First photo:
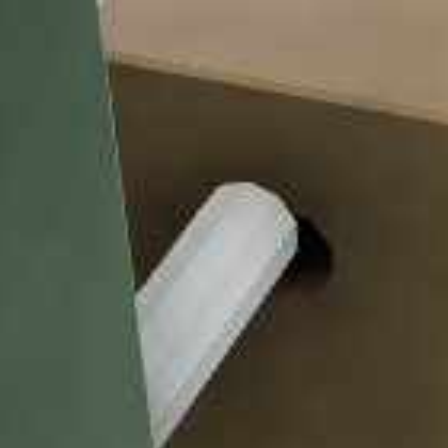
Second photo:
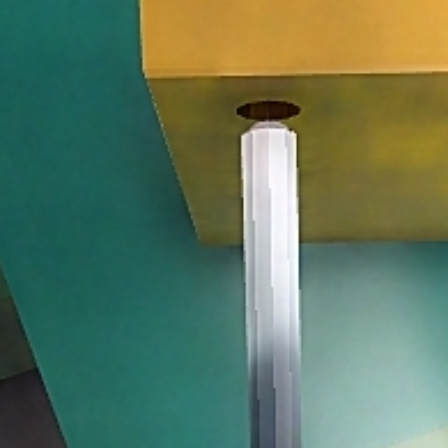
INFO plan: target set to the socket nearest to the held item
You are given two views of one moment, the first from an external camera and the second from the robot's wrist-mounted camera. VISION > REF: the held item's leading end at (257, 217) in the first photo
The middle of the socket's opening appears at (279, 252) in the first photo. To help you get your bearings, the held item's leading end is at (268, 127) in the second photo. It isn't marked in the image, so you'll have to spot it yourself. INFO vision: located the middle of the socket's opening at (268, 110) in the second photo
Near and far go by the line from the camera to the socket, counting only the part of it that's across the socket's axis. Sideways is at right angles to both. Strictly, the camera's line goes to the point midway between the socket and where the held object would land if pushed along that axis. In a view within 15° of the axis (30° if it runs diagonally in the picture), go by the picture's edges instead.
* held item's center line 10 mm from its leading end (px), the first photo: (186, 317)
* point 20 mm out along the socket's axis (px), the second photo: (272, 328)
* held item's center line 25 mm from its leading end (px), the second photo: (274, 399)
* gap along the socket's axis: 2.6 mm
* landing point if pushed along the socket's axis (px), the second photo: (268, 97)
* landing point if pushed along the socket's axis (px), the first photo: (274, 189)
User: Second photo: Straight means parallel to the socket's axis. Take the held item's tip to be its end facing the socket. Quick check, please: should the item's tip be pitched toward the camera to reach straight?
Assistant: Yes
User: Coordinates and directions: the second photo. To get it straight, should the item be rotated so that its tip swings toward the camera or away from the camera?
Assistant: Toward the camera
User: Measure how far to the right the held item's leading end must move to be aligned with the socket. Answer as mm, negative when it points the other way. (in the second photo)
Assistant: 0.0
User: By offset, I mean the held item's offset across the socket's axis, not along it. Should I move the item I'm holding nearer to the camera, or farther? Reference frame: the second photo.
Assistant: I should move it farther.
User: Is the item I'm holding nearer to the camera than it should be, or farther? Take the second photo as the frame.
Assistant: It's nearer than it should be.
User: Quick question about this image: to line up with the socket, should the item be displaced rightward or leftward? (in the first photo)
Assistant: It should be displaced rightward.
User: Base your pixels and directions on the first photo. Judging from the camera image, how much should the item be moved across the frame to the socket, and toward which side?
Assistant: 2.0 mm toward the right
